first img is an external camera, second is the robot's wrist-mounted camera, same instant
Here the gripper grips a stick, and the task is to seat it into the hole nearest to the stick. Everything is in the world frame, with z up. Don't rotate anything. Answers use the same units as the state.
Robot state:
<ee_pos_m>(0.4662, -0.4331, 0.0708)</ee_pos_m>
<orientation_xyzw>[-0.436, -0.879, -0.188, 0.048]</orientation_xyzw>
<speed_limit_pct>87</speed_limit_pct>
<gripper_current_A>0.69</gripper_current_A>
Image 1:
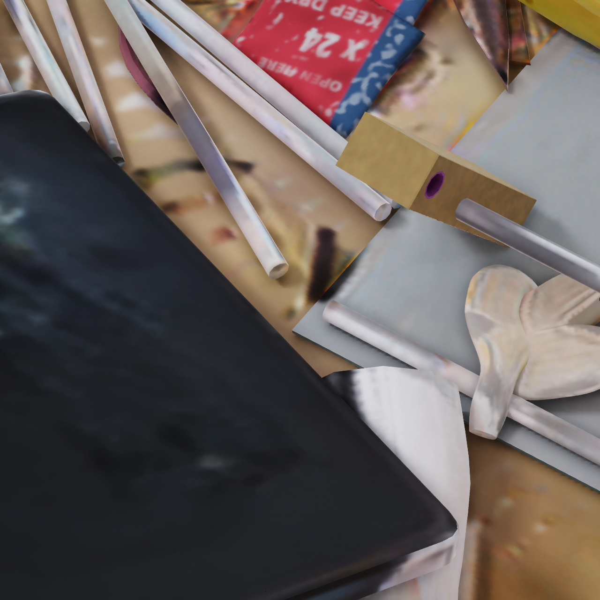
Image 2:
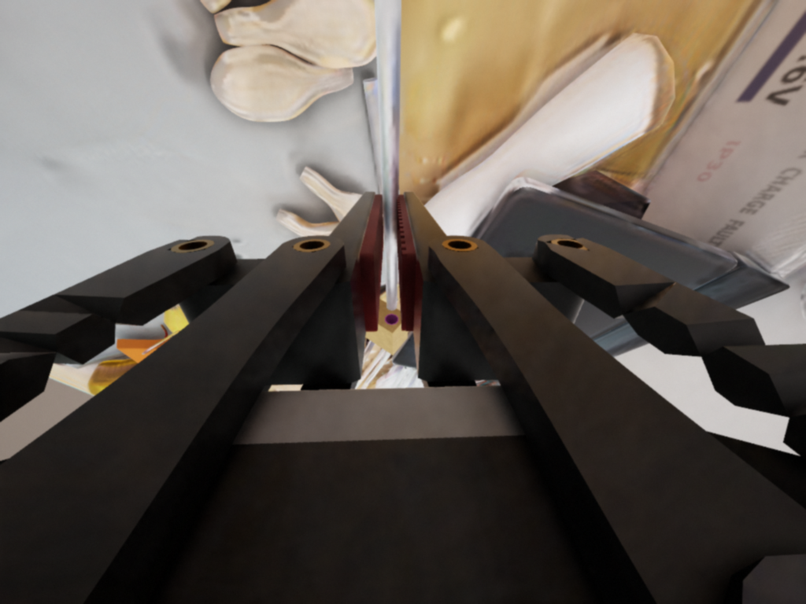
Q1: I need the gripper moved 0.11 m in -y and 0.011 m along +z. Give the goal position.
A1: (0.4662, -0.5431, 0.0818)
